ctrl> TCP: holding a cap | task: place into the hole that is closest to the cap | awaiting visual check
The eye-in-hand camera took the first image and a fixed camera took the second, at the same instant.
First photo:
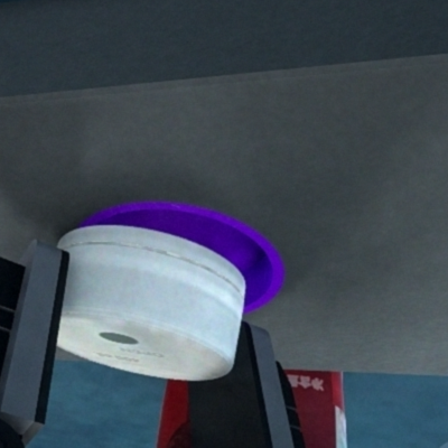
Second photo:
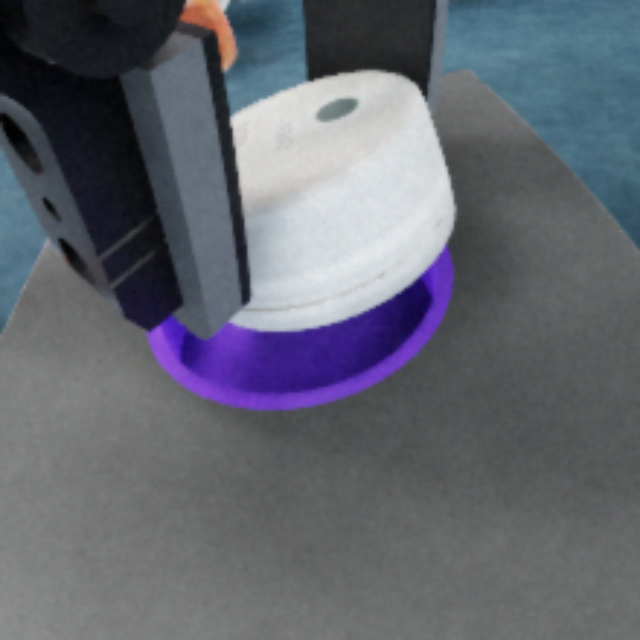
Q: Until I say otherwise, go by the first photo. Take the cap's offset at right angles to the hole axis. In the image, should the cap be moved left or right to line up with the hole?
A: Right

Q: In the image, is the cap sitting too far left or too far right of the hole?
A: Left

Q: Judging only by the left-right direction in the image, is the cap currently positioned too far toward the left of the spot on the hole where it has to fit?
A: Yes

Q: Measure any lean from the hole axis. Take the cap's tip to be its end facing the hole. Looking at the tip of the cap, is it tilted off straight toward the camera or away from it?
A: Toward

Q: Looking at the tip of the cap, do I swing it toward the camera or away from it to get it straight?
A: Away

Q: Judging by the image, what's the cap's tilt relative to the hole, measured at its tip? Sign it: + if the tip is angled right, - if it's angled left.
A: 3°

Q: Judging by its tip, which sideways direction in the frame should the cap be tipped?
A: Left

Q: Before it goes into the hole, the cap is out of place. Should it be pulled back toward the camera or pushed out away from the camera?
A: Pushed out
